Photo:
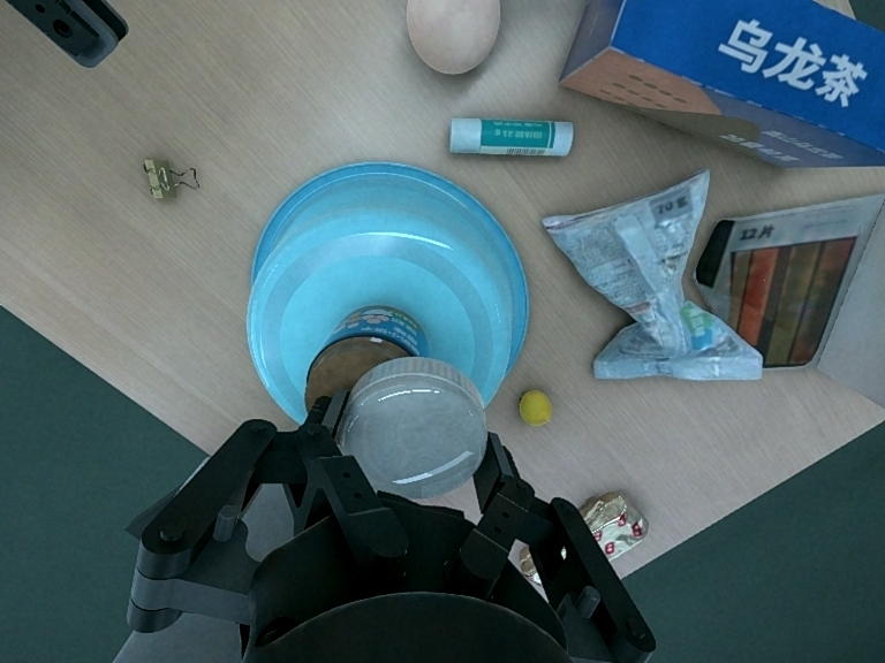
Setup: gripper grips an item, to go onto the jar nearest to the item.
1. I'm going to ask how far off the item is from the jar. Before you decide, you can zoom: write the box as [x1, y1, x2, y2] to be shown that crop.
[170, 190, 580, 600]
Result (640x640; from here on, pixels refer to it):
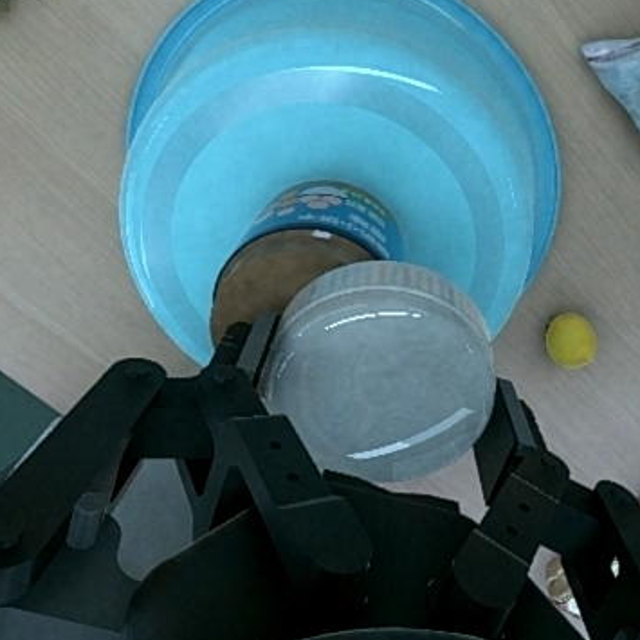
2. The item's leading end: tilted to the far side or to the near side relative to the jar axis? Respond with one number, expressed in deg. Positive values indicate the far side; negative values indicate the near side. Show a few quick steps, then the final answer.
Leading end at [383, 353]
20 mm back along its center line: [380, 395]
If it were straight, that would be at [380, 392]
The difference has a component of 2.4 px to the far side
At about 2.77 px/mm, that's 2.4 / 2.77 = 0.9 mm
Its back end leans asin(0.9 / 20) = 3° that way, so its leading end points to the near side
Final answer: -3
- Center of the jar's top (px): [301, 334]
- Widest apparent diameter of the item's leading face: 215 px
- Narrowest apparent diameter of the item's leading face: 175 px
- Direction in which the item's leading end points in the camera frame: [-0.02, -0.42, 0.91]
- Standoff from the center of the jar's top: 8.9 mm
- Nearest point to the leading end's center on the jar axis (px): [297, 349]
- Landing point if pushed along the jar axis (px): [385, 338]
